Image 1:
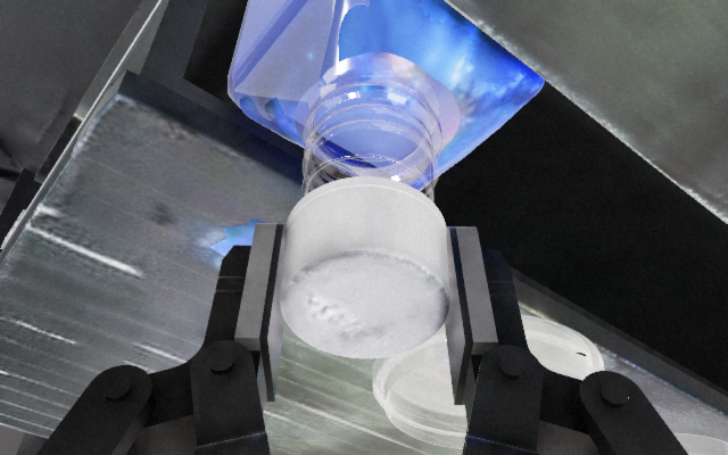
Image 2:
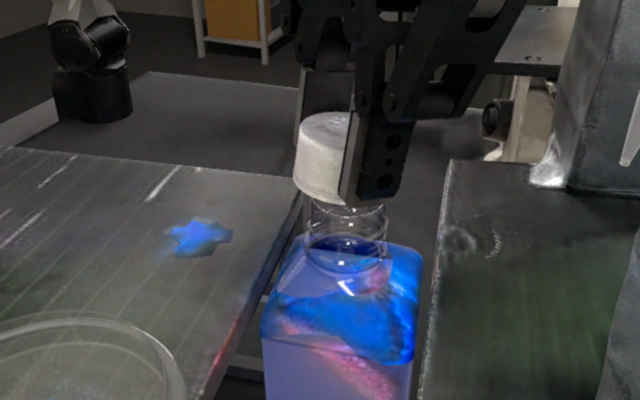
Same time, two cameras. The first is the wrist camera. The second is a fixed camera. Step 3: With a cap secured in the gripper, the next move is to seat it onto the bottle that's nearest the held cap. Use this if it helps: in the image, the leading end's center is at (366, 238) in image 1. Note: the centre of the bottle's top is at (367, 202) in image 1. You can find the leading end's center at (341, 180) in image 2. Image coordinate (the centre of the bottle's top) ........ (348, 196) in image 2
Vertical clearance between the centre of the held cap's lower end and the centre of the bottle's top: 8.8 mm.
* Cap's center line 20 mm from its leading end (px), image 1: (364, 298)
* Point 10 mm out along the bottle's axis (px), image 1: (365, 232)
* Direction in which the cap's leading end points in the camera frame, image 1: [0.02, -0.69, 0.72]
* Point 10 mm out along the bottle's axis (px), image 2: (349, 176)
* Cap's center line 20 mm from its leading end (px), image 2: (346, 137)
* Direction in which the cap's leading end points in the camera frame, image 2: [-0.10, 0.86, 0.50]
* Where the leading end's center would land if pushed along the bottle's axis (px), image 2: (340, 198)
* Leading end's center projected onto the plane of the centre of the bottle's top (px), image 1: (367, 212)
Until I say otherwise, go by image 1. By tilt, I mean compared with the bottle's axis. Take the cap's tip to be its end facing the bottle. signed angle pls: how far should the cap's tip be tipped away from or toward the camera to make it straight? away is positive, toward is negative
-6°
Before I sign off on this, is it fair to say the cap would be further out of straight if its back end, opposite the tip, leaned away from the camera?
No
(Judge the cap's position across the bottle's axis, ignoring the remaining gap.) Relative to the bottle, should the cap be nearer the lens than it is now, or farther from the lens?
Nearer
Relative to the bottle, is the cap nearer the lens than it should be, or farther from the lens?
Farther
